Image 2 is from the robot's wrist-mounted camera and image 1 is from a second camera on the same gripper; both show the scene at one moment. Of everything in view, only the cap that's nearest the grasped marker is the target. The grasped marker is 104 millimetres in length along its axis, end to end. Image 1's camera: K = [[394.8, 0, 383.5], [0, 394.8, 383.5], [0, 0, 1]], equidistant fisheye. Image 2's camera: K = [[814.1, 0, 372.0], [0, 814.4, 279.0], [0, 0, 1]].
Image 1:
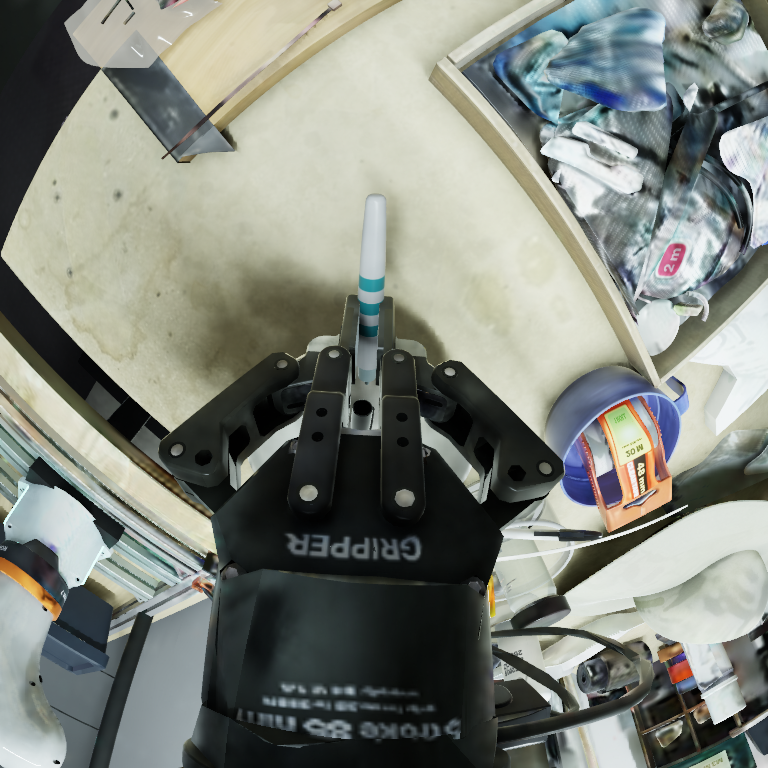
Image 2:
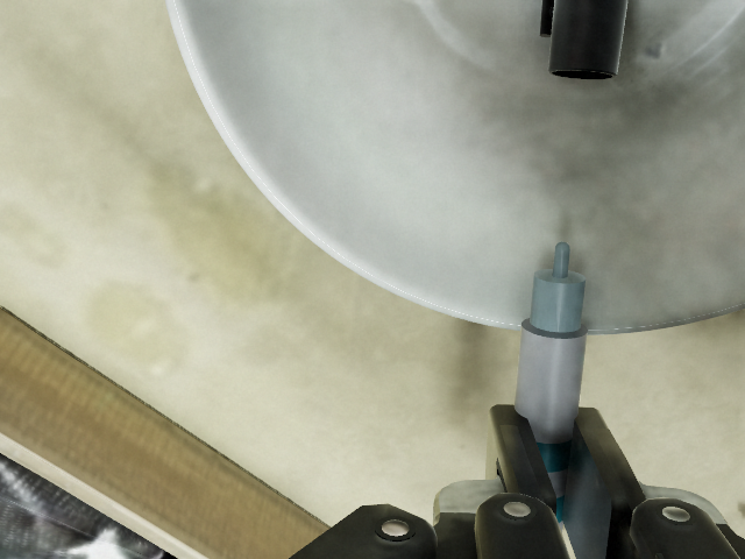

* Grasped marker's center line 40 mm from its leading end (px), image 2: (543, 438)

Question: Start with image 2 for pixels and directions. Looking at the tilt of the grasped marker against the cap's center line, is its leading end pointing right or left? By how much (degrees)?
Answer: Left, 1°
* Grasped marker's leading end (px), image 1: (366, 384)
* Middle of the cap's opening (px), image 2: (581, 74)
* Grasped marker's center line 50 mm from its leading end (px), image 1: (369, 307)

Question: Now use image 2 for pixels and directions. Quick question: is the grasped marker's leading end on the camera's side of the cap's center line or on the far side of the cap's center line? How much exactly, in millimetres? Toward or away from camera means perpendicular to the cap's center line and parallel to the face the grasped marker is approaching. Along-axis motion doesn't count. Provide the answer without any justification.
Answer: Camera's side, 3 mm

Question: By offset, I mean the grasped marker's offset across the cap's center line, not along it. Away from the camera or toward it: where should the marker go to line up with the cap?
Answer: Away from it
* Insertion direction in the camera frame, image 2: [0.09, -0.99, -0.13]
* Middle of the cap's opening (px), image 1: (362, 407)
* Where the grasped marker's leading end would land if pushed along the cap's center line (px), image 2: (583, 72)
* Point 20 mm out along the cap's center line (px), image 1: (364, 389)
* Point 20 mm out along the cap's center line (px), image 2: (568, 185)

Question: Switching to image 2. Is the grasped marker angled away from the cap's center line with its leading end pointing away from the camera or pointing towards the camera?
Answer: Towards
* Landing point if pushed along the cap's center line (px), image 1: (363, 412)
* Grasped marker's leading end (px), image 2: (563, 241)

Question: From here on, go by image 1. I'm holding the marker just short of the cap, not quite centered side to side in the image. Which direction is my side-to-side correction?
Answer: Leftward.

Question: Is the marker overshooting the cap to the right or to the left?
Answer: right

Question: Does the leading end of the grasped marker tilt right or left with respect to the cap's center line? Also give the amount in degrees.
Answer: Right, 4°

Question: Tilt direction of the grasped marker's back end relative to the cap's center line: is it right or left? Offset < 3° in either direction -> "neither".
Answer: Left
